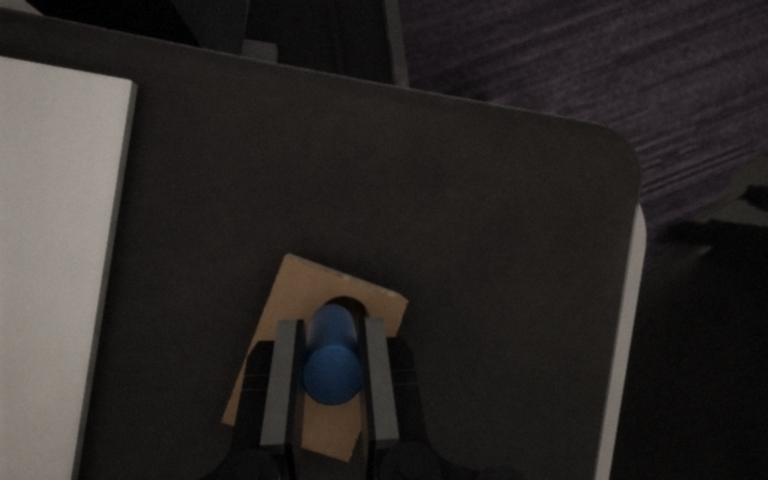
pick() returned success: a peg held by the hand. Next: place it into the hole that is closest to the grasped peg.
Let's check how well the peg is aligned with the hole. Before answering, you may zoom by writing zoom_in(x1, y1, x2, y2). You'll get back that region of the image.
zoom_in(260, 250, 410, 400)
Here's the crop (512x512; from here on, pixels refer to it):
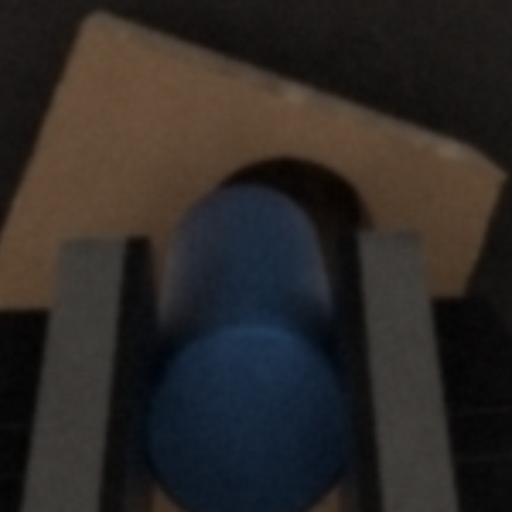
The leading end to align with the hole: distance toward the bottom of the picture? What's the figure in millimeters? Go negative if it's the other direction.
-0.1
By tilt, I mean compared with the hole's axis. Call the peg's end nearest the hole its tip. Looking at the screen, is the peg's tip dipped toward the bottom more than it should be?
No
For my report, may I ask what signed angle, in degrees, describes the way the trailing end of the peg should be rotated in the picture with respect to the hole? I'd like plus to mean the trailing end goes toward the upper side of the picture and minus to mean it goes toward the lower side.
+4.0°
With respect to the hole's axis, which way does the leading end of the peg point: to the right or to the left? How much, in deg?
Right, 0.4°
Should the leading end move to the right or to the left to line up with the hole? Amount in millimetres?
Right, 4.3 mm
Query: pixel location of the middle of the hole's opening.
[283, 250]
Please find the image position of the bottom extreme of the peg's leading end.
[244, 332]
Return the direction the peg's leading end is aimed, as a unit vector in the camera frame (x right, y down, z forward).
[-0.12, -0.09, 0.99]
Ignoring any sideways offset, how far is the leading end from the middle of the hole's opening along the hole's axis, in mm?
Unclear from nearly end-on: probably 0 to 8 mm. A look from the side would help.
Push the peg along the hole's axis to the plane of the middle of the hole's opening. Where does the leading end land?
[243, 252]
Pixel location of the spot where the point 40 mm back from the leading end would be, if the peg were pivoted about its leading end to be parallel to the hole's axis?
[251, 353]
